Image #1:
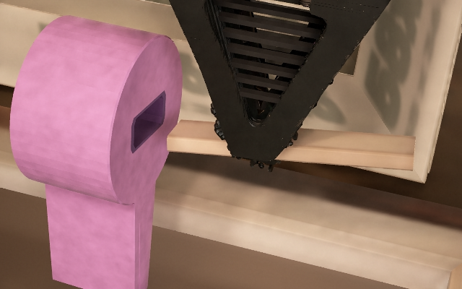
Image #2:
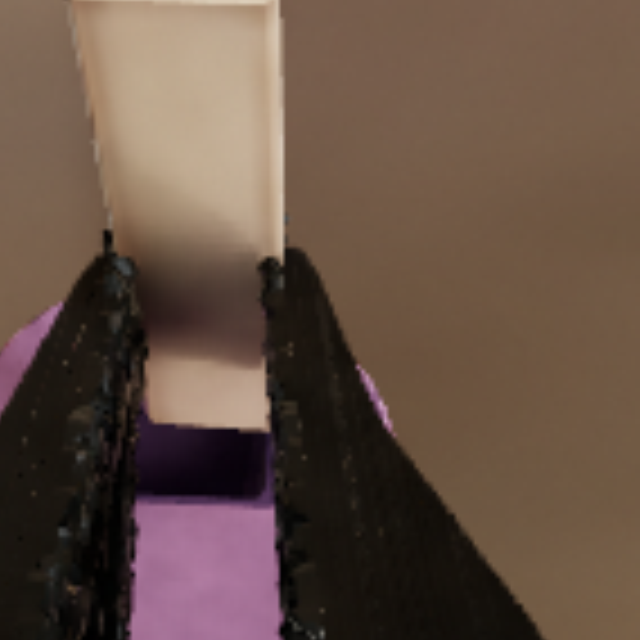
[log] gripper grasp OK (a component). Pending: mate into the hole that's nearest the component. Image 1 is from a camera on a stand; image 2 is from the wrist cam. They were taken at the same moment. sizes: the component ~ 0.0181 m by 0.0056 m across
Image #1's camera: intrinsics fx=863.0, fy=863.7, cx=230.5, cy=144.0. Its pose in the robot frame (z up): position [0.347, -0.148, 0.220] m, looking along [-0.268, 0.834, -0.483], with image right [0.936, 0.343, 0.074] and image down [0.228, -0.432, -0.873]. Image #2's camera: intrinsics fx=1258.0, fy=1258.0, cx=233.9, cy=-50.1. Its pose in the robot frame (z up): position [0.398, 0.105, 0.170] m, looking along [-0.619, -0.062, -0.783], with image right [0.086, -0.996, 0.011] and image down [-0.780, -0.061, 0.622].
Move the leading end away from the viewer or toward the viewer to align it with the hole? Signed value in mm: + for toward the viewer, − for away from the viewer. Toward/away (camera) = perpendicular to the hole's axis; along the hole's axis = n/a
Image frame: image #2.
0.9

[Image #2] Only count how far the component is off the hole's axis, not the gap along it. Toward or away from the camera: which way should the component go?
Toward the camera

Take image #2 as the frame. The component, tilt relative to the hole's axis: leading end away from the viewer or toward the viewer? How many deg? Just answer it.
away, 7.0°

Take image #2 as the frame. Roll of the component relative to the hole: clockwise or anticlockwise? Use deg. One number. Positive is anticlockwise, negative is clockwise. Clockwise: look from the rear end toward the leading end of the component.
-4.9
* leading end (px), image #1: [174, 135]
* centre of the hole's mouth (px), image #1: [148, 121]
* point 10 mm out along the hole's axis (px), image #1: [175, 127]
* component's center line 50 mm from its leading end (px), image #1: [319, 146]
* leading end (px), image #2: [217, 405]
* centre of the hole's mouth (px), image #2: [179, 455]
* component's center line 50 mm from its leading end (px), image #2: [193, 184]
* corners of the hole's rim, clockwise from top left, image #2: [94, 412], [266, 421], [267, 500], [86, 492]
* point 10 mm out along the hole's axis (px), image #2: [183, 415]
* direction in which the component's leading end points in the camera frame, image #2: [0.04, 0.71, 0.70]
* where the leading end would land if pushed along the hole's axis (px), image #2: [210, 453]
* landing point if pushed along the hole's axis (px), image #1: [143, 127]
